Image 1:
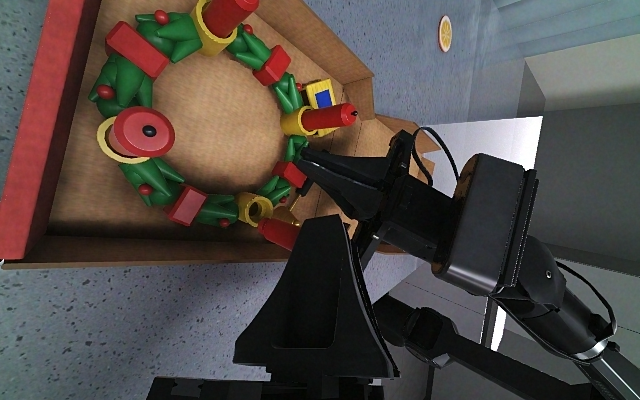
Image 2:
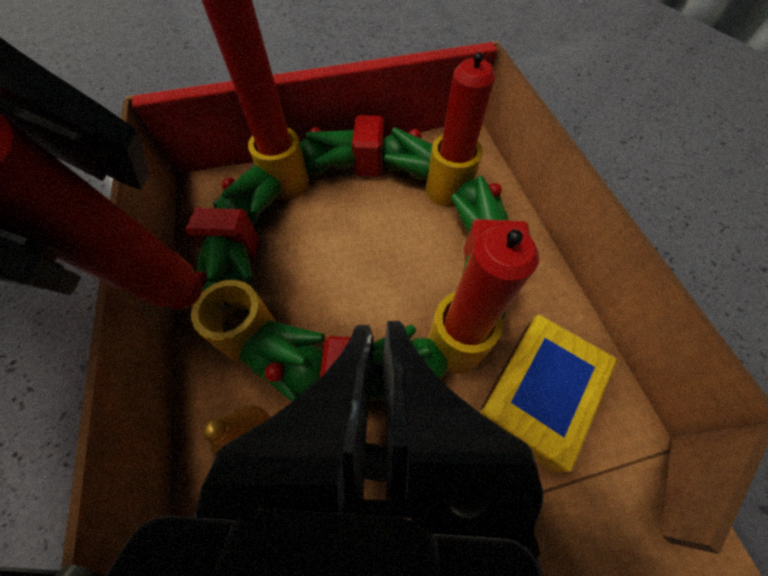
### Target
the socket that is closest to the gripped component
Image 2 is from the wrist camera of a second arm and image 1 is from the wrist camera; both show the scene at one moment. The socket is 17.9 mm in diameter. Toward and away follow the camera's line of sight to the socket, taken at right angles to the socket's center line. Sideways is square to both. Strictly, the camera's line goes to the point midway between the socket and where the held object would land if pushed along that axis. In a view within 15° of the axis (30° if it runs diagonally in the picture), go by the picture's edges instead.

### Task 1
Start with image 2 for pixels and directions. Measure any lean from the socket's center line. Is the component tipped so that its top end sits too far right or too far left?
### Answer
left
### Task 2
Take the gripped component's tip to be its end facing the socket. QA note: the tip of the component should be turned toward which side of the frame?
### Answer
Left
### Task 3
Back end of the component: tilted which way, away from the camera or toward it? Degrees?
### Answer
Toward the camera, 6°
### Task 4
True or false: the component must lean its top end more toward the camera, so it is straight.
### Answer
False
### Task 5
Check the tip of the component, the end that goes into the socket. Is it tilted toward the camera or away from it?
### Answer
Away from it
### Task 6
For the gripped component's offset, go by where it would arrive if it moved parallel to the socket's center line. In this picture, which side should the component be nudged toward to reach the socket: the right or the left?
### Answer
It should be nudged toward the right.
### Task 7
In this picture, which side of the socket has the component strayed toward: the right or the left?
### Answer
It has strayed toward the left.
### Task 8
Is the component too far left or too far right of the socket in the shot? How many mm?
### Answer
Left, 5.4 mm
